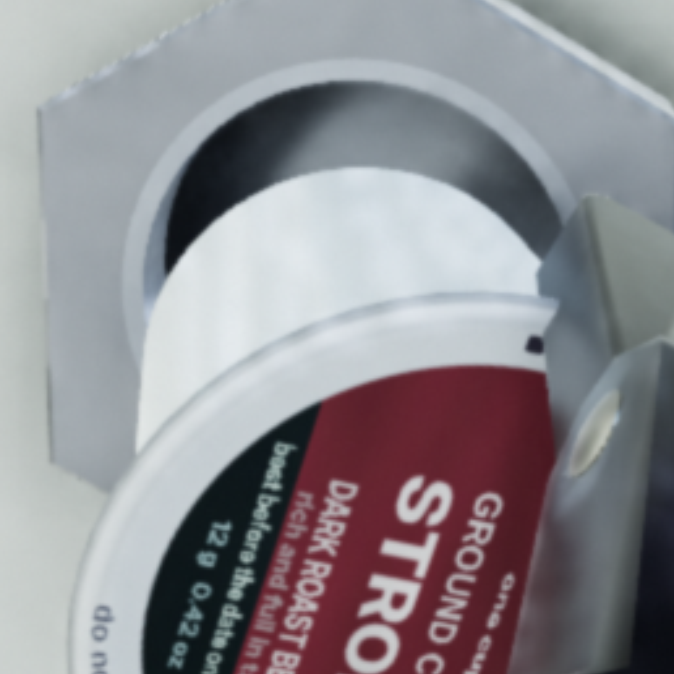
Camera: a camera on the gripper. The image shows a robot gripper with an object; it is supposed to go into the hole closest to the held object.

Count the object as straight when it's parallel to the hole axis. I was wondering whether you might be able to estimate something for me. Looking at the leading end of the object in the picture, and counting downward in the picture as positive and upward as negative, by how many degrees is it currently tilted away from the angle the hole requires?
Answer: -11°

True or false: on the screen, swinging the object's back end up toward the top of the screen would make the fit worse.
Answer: False

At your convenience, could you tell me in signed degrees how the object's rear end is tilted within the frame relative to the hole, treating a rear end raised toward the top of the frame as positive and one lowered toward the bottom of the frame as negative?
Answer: -11°

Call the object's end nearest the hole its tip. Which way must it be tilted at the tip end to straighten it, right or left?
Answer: right

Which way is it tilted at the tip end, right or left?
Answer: left

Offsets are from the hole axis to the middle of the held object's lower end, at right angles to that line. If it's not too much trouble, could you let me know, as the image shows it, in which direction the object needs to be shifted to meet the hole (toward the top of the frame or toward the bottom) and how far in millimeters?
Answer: Toward the top of the frame, 4 mm

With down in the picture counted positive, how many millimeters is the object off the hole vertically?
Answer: 4 mm
